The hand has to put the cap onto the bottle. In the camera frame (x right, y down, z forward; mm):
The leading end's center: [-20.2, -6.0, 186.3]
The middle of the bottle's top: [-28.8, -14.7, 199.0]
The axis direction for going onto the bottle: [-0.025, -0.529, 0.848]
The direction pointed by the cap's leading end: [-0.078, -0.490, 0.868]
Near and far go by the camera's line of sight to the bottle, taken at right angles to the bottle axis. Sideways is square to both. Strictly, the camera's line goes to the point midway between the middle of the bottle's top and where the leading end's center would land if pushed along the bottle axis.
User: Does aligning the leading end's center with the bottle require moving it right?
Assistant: No

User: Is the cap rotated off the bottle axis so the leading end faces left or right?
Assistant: Left

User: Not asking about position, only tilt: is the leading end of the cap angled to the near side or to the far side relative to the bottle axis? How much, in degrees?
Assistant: Far side, 3.1 degrees
